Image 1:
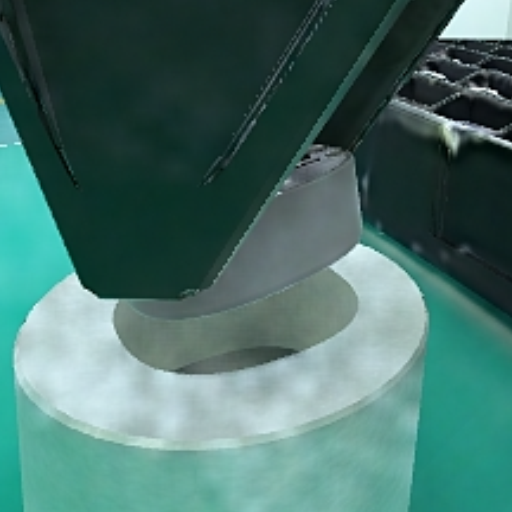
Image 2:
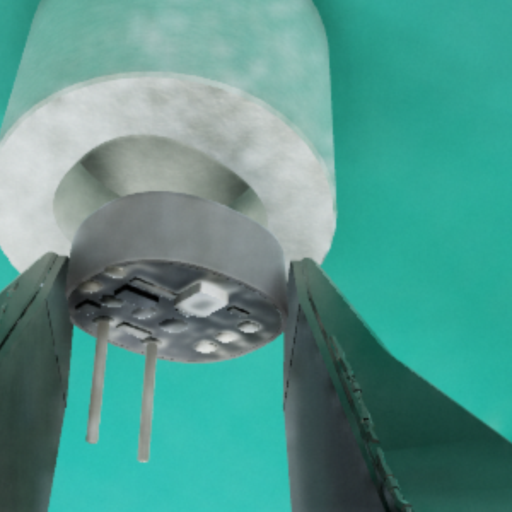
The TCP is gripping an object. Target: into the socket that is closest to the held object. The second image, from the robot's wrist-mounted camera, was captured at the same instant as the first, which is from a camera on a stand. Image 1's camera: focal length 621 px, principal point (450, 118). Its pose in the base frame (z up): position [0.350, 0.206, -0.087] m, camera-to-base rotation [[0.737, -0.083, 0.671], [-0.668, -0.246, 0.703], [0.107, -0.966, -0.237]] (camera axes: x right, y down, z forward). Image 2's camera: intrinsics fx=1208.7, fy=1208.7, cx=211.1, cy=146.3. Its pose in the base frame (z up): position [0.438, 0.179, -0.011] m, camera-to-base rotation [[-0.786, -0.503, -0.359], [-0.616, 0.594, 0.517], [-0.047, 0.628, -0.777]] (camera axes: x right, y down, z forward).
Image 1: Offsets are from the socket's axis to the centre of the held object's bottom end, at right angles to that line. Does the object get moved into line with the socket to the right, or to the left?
left
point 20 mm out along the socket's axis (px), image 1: (247, 151)
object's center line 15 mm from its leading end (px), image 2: (172, 350)
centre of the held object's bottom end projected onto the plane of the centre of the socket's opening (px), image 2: (183, 204)
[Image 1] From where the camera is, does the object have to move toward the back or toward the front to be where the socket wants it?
back
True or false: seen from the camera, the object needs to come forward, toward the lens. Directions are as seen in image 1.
False
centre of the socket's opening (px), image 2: (160, 217)
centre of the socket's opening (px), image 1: (242, 302)
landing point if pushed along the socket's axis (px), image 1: (248, 319)
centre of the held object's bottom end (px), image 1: (250, 263)
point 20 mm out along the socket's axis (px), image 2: (147, 328)
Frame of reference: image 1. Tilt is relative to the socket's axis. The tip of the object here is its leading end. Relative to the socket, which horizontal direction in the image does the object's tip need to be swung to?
Left
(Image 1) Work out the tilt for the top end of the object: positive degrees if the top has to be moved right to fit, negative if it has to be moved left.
+14°
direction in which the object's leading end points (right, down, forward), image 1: [0.17, 0.97, 0.19]
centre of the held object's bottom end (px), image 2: (179, 243)
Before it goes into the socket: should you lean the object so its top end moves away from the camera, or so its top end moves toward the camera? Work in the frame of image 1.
toward
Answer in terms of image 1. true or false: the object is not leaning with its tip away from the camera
true
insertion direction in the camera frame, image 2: [0.05, -0.63, 0.78]
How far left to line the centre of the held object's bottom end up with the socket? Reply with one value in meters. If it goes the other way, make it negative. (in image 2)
0.003
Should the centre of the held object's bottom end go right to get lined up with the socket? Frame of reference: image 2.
no
